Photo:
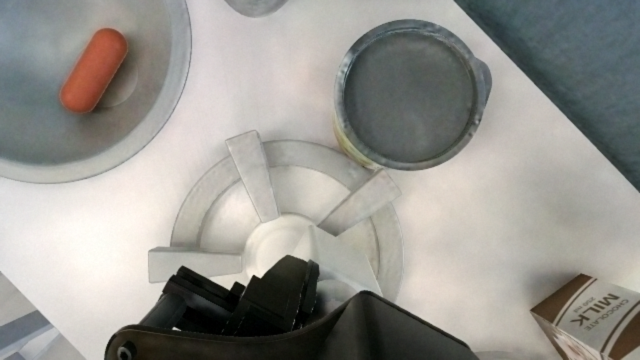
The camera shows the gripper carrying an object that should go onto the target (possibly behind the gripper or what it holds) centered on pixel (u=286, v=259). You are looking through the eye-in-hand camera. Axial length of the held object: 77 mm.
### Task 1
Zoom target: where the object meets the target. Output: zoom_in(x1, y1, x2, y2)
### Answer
zoom_in(250, 150, 460, 360)
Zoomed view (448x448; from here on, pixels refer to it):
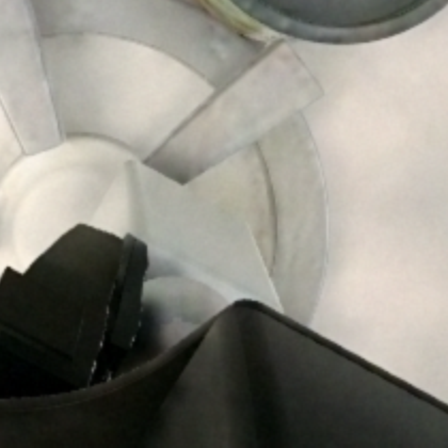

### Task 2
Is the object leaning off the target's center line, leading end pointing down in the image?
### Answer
no

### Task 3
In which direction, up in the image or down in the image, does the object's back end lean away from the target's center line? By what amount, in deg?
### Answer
4 deg down

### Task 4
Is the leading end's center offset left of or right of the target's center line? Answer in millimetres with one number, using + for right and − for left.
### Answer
+19

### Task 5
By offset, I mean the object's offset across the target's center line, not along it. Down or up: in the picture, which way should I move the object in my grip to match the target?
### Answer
up

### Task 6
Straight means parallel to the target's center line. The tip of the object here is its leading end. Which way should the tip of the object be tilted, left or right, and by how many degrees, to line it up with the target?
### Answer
Right, 2 degrees

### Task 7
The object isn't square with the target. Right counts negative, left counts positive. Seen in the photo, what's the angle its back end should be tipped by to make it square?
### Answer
2°

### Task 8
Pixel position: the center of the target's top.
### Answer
(78, 232)

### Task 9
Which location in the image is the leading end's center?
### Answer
(155, 251)

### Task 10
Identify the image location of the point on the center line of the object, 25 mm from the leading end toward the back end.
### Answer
(161, 287)

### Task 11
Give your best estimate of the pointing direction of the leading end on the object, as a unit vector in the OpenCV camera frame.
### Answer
[-0.05, -0.06, 1.00]

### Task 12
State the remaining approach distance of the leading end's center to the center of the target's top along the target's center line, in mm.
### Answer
Hard to tell from nearly end-on: probably 0 to 19 mm. A side view would help.

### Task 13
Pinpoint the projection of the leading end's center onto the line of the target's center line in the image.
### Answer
(73, 246)

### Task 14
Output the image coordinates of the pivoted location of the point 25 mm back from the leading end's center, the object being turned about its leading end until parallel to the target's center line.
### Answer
(158, 278)

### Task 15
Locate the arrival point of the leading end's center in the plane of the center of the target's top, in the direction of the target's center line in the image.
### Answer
(153, 237)

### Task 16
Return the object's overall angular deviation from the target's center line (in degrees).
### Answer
5
